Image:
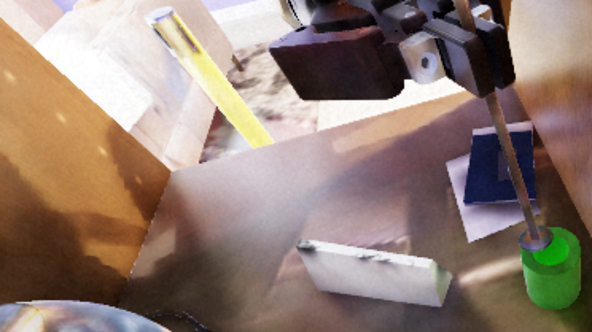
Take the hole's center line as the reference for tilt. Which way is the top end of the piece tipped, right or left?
It's tipped left.
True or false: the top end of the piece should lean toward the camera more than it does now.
True
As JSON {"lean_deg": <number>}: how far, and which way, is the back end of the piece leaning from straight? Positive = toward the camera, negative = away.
{"lean_deg": -10.8}
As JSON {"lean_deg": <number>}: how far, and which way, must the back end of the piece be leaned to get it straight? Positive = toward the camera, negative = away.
{"lean_deg": 10.8}
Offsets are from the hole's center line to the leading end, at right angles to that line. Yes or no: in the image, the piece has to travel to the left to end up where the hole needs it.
No
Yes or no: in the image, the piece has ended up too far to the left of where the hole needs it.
Yes
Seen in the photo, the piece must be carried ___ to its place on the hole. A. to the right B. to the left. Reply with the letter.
A
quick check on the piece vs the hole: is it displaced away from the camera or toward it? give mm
away from the camera, 4.5 mm
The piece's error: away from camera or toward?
Away from the camera.
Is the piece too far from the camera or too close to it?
Too far from the camera, by 4.5 mm.
